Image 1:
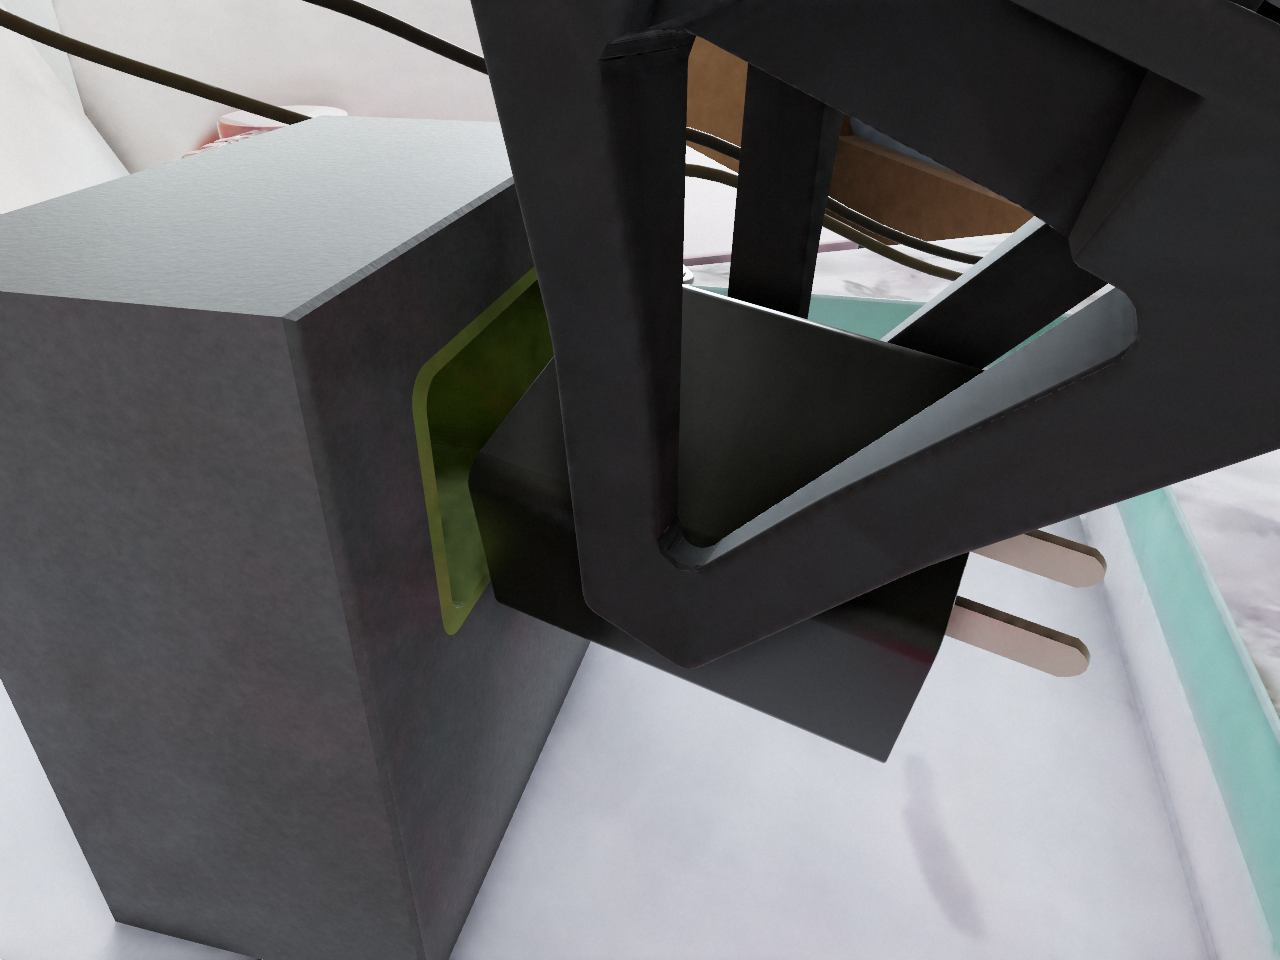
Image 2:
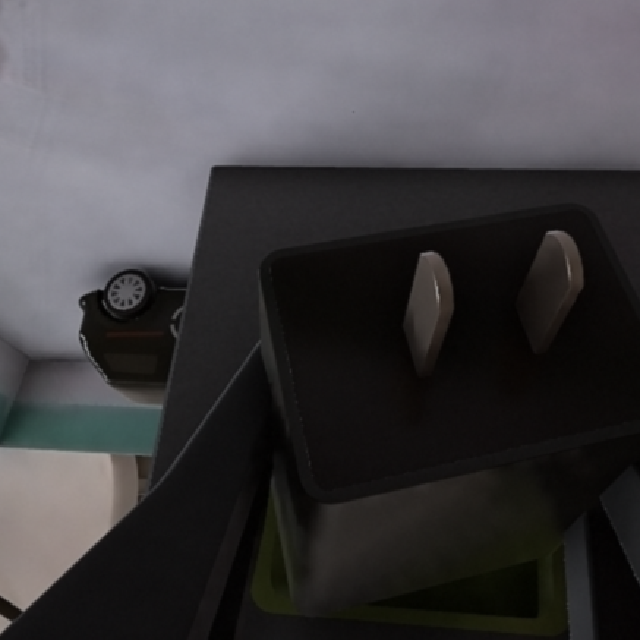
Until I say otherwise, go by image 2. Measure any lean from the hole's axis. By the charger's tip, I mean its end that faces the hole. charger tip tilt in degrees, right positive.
-10.8
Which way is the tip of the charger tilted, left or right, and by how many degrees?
Left, 10.8 degrees
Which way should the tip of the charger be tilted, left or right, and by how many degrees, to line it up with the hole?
Right, 10.8 degrees
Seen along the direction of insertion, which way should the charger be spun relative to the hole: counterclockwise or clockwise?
It should be spun clockwise.
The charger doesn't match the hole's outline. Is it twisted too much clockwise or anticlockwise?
anticlockwise
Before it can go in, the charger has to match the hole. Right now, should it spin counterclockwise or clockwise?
clockwise
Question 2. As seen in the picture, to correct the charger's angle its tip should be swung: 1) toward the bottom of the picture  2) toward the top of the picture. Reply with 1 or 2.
2
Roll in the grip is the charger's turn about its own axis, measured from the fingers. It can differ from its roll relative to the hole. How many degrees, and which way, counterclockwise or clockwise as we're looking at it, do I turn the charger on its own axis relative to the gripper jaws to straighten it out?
19.4 degrees clockwise
